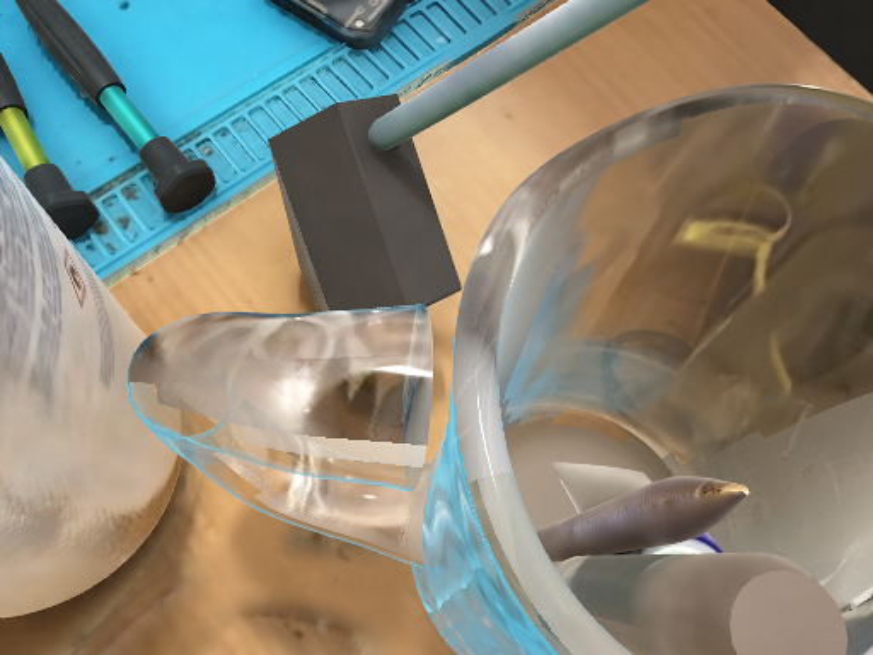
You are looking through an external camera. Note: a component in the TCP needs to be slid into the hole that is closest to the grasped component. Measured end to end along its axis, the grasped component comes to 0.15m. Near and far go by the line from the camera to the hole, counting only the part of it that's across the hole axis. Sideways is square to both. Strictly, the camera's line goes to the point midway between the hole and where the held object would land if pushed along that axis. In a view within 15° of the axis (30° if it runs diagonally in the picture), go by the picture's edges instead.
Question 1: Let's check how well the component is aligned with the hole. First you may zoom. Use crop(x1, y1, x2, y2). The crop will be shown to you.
crop(320, 20, 520, 220)
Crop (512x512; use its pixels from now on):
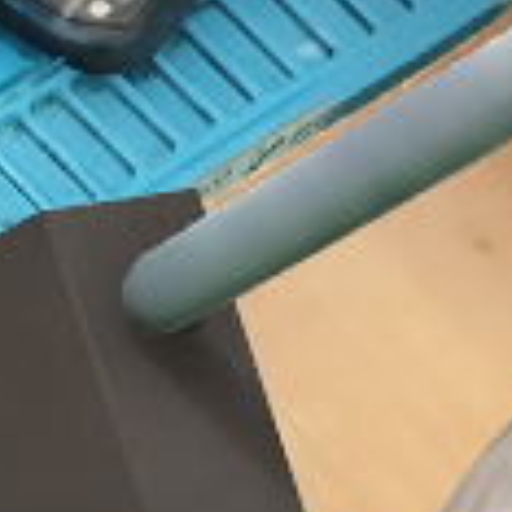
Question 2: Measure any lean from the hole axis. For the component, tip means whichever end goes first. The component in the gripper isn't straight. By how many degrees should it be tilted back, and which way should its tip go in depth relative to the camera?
3°, tip toward the camera
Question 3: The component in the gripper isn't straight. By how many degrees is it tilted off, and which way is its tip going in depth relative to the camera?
3°, tip away from the camera
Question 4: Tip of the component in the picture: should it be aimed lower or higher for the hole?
higher
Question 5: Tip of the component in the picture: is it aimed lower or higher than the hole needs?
lower
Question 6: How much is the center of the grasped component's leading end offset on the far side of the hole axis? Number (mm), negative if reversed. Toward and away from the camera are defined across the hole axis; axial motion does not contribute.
-5
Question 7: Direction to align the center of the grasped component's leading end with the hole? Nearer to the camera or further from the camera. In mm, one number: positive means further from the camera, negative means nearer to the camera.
+5
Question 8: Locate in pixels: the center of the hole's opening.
[175, 292]
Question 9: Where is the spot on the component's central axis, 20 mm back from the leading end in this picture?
[309, 200]
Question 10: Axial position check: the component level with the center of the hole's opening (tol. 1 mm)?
yes
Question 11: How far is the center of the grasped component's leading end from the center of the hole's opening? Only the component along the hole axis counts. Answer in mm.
0 mm
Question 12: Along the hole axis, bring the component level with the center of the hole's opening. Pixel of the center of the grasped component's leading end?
[134, 308]
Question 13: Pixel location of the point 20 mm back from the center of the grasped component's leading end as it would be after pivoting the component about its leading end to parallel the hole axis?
[328, 218]
